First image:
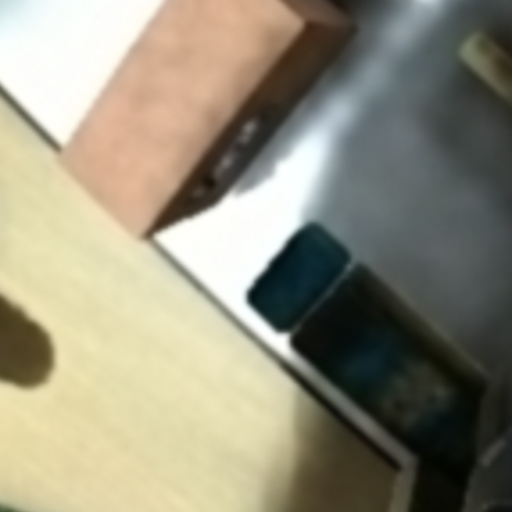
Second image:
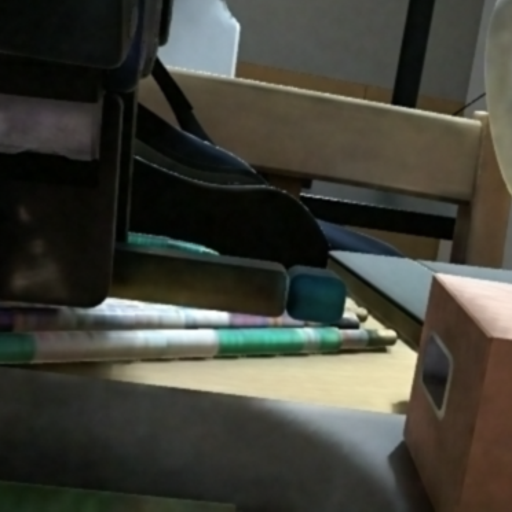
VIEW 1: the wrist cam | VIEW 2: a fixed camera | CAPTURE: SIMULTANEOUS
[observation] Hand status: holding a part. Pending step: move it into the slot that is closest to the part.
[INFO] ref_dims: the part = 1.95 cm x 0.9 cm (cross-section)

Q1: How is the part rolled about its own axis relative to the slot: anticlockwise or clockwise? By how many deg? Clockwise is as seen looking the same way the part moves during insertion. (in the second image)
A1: anticlockwise, 6°

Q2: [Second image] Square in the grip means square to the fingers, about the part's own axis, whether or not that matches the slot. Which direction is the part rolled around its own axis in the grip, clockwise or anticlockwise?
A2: anticlockwise

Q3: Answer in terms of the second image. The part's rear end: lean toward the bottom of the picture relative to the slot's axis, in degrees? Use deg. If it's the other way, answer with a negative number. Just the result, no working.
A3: +1

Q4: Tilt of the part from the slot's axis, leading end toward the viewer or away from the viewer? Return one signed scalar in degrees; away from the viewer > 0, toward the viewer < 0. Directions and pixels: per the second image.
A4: -1

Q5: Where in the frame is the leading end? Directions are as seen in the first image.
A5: (274, 257)

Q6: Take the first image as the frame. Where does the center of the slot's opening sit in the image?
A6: (230, 155)

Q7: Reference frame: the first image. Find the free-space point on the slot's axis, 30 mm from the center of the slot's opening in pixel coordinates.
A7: (345, 261)

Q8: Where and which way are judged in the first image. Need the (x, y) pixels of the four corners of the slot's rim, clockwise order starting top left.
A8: (252, 116), (271, 112), (209, 191), (188, 200)

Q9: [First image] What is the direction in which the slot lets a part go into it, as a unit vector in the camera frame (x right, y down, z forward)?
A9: [-0.74, -0.67, -0.01]

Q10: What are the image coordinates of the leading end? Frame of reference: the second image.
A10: (341, 297)

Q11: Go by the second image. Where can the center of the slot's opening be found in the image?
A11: (435, 371)

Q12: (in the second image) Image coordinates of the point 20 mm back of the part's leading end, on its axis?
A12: (239, 284)

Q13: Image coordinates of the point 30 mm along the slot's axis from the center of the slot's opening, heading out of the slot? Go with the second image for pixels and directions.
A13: (284, 351)

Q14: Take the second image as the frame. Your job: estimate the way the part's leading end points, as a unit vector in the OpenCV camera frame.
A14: [0.97, 0.14, 0.18]

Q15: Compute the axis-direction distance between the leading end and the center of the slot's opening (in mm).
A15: 20.4 mm

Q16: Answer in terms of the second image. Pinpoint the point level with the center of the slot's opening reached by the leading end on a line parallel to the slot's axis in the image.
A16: (441, 311)

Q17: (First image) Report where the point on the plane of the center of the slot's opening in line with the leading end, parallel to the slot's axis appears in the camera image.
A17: (192, 181)

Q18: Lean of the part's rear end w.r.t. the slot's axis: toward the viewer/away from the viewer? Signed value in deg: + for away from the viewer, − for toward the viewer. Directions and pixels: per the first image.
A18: +1
